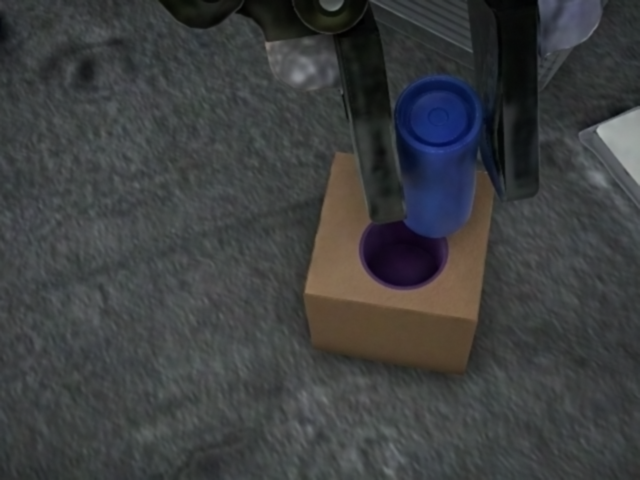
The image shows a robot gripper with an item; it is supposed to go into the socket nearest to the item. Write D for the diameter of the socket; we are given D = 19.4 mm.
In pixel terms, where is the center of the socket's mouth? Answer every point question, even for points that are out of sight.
(403, 249)
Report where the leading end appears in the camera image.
(435, 203)
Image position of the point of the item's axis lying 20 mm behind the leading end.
(436, 167)
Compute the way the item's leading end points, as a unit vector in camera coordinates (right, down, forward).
[0.10, 0.33, 0.94]
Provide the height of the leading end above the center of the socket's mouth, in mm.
14
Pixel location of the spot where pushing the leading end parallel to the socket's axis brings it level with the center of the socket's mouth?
(431, 232)
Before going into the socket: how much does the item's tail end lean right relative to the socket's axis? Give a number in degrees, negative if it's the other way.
-2
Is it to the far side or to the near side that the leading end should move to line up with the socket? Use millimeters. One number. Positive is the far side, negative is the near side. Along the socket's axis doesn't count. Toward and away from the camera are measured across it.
-5
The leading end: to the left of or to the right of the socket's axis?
Right
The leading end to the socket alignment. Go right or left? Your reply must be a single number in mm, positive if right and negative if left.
-6
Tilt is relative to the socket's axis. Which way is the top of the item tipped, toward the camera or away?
toward
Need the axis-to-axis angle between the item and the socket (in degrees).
8
